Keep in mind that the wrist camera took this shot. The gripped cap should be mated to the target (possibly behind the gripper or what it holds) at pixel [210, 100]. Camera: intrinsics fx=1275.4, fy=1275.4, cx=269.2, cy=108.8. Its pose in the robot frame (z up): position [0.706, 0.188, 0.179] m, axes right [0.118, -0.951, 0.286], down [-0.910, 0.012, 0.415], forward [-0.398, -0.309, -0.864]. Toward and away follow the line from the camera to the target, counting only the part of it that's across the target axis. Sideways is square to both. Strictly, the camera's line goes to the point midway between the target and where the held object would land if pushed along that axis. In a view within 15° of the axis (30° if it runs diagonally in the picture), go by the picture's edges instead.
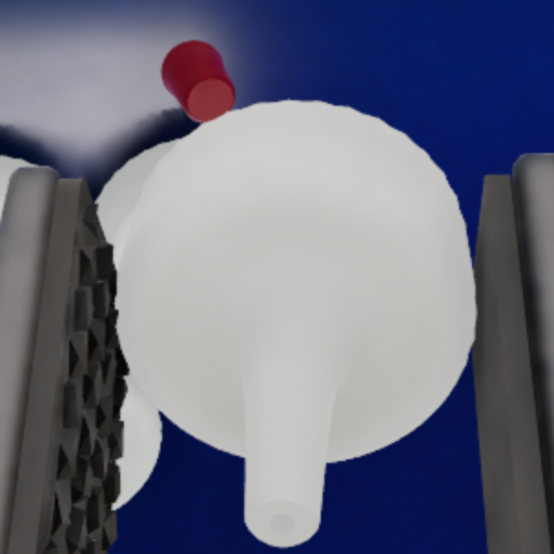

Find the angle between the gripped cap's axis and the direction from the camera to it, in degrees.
32.0°
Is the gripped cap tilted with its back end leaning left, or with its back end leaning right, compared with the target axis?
left
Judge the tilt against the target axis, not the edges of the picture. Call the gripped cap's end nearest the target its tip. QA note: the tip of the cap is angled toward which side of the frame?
Right
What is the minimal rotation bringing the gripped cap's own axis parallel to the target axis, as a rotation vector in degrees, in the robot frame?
[19, 2, 0]
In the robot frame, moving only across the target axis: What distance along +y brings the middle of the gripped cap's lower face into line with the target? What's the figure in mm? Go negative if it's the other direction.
0
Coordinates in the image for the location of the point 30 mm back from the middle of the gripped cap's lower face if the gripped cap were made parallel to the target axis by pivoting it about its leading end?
(414, 444)
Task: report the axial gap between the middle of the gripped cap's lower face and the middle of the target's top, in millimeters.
36 mm
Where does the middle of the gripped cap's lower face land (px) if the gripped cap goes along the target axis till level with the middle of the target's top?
(207, 99)
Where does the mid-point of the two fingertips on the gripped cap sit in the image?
(291, 243)
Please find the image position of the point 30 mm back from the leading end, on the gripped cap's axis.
(285, 455)
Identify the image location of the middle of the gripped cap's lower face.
(297, 249)
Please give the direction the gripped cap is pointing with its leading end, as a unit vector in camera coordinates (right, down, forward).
[0.05, -0.43, 0.90]
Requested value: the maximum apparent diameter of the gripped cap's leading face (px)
334 px
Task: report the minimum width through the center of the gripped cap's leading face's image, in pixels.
285 px
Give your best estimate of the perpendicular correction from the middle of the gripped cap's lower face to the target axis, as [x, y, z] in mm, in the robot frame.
[-0.2, -0.4, 0.0]
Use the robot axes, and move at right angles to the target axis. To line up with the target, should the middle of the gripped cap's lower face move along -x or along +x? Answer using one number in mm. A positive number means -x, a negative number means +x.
0
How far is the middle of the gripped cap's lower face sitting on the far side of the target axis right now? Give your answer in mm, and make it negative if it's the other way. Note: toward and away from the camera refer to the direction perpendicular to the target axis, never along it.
0
